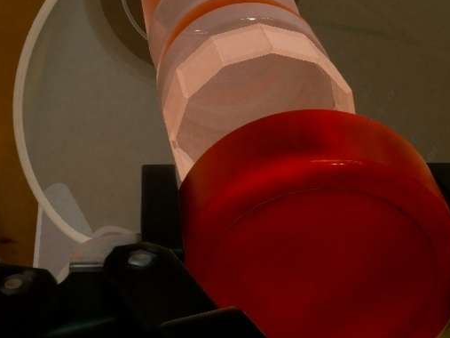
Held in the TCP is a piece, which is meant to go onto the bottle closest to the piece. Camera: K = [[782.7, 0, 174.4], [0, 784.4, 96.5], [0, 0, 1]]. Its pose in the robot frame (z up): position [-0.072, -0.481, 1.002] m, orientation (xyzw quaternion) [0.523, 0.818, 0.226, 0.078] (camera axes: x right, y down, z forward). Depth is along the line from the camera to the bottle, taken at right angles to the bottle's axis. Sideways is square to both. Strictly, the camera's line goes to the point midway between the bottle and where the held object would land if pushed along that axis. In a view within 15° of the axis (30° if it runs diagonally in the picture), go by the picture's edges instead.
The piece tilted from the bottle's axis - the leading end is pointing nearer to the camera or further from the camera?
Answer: further
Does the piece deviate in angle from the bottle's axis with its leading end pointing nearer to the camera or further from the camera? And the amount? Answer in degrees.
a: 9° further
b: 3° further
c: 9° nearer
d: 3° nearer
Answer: b
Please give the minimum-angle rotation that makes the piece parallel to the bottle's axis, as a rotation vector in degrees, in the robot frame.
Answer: [-6, -2, 0]
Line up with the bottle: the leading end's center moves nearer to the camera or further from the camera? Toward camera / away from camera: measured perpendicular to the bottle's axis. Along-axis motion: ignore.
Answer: further
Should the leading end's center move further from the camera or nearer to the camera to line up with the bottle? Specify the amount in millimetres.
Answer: 2.4 mm further
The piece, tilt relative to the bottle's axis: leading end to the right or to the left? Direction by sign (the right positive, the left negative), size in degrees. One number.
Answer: +5
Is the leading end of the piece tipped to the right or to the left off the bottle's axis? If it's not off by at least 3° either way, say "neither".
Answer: right
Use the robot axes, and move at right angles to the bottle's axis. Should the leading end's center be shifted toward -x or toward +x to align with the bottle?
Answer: +x
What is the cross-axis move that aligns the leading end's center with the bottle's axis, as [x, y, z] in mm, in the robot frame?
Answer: [1.7, 1.7, 0.0]
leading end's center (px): (304, 226)
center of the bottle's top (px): (265, 136)
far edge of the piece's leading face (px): (344, 321)
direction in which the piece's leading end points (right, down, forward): [0.00, -0.44, 0.90]
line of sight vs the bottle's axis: 33°
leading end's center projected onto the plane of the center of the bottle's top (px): (262, 129)
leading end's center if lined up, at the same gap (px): (306, 234)
